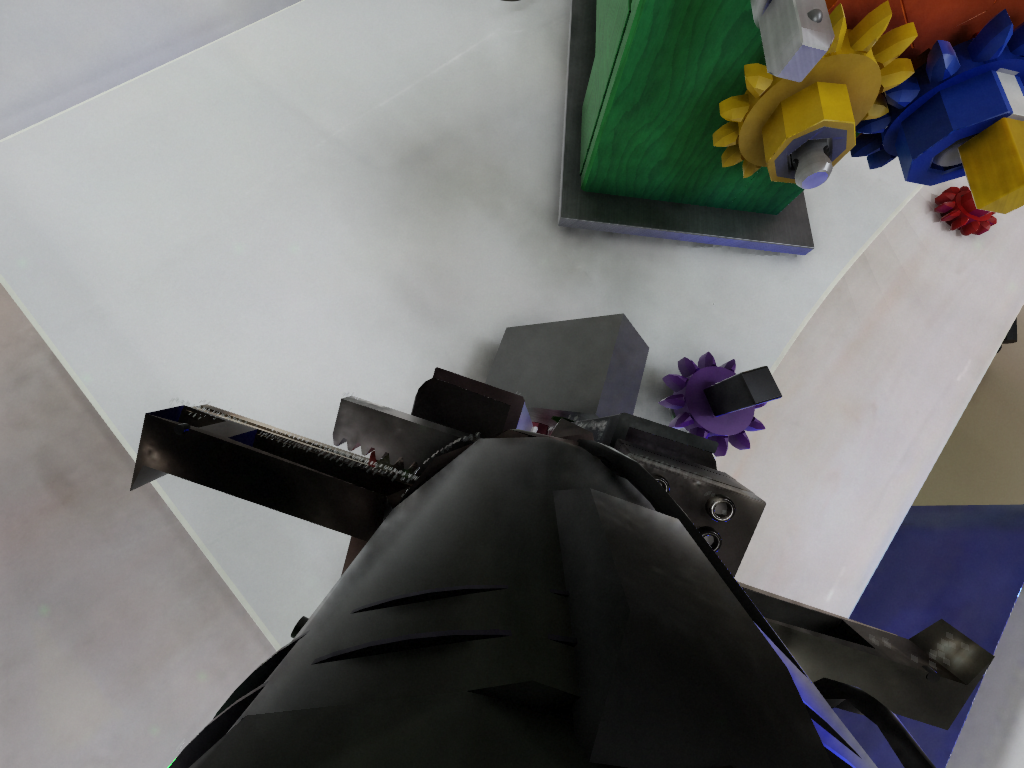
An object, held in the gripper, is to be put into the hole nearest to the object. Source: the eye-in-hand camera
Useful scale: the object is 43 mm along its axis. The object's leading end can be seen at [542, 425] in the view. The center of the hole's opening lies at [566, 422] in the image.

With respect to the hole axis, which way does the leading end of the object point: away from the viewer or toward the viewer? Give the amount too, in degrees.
3 degrees toward
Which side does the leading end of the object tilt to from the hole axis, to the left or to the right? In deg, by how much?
1 degree left
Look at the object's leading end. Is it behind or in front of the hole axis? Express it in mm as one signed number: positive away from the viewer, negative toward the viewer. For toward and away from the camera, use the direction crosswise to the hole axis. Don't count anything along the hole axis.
13.2
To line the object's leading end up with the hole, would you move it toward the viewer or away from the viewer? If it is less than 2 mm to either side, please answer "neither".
Toward
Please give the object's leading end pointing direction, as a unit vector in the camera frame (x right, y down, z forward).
[0.31, -0.92, 0.24]
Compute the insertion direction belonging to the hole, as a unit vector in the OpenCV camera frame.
[0.33, -0.90, 0.29]
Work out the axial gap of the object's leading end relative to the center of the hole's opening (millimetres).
1.7
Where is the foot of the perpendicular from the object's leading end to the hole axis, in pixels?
[565, 426]
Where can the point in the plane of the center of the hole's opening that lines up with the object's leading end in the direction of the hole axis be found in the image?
[543, 421]
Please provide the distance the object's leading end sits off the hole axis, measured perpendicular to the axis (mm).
16.4
